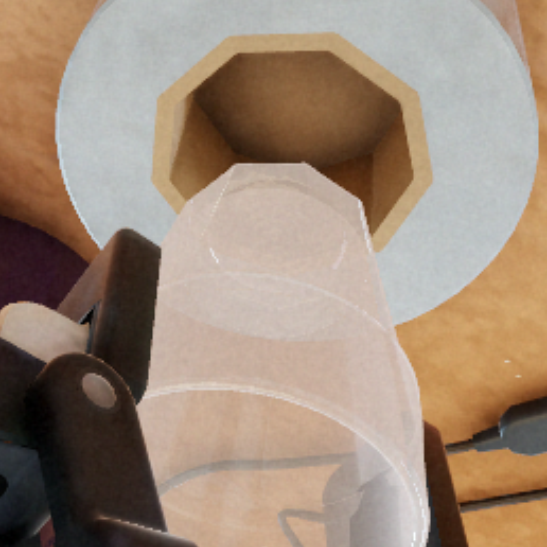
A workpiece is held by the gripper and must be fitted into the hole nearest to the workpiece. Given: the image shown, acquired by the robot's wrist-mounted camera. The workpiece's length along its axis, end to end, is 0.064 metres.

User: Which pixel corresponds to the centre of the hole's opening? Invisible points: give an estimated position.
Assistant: [287, 159]
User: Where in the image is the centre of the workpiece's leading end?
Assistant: [275, 237]
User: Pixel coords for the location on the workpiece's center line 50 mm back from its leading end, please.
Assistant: [246, 444]
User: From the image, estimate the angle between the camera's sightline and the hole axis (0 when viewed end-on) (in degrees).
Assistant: 31 deg
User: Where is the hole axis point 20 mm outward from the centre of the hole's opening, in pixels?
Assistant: [279, 218]
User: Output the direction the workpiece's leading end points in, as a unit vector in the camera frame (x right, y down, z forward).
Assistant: [0.17, -0.62, 0.77]
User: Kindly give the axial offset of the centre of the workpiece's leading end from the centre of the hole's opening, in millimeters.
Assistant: 23 mm
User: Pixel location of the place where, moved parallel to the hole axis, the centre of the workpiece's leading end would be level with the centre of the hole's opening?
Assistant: [286, 168]
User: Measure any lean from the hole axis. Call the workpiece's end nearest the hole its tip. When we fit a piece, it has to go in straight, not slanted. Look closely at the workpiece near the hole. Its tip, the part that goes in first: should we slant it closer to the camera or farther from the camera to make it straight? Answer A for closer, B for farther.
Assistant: B
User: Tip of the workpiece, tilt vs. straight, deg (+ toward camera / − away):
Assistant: 2°
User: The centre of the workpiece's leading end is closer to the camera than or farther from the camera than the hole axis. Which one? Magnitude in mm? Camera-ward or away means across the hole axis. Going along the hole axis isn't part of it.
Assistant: Farther, 2 mm
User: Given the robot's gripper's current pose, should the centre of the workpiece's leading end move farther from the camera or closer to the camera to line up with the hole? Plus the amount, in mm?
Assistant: Closer, 2 mm
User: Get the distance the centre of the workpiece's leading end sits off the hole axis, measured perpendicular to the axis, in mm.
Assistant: 2 mm
